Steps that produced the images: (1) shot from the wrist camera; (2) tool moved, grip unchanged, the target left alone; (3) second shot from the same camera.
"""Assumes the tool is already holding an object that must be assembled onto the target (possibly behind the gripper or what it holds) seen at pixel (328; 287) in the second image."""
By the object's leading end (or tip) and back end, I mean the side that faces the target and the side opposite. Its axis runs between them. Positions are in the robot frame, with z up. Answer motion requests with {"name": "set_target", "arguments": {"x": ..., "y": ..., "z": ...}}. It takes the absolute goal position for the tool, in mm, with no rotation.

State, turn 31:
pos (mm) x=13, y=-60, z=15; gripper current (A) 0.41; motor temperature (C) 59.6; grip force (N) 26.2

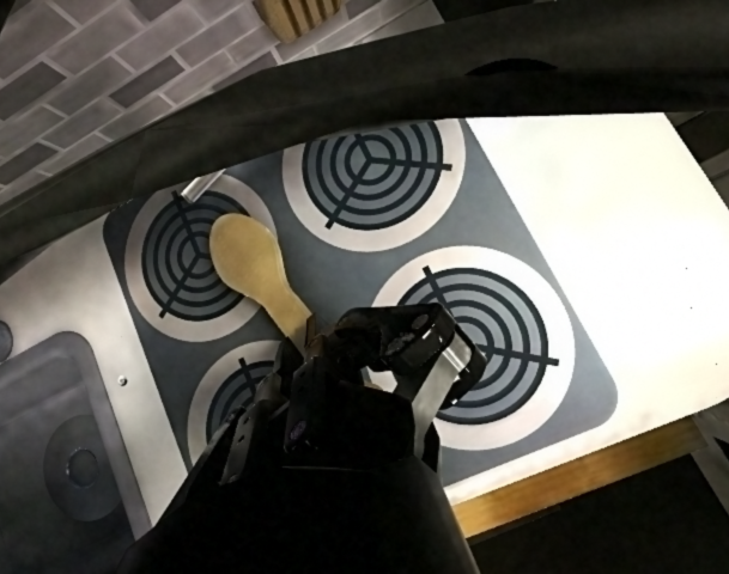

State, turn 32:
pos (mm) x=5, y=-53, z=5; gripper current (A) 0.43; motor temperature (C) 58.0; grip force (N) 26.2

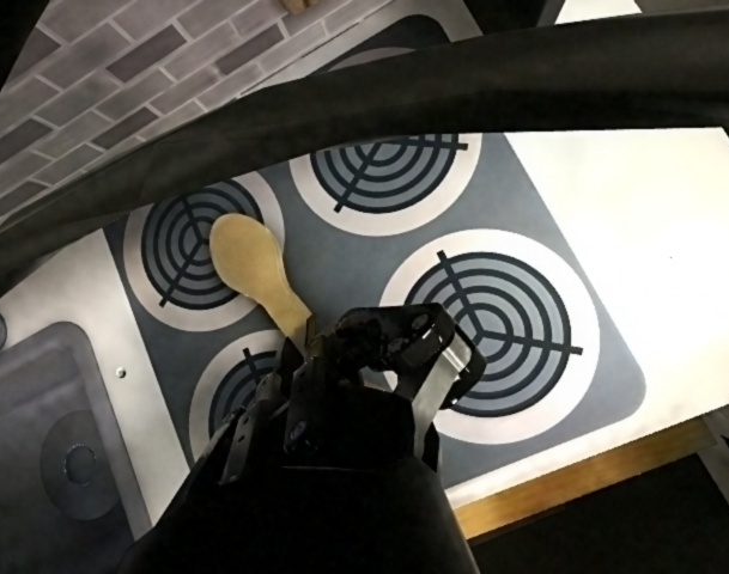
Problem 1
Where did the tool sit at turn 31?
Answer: x=13, y=-60, z=15
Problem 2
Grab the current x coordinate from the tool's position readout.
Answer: 5
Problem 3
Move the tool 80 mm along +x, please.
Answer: {"name": "set_target", "arguments": {"x": 85, "y": -53, "z": 5}}
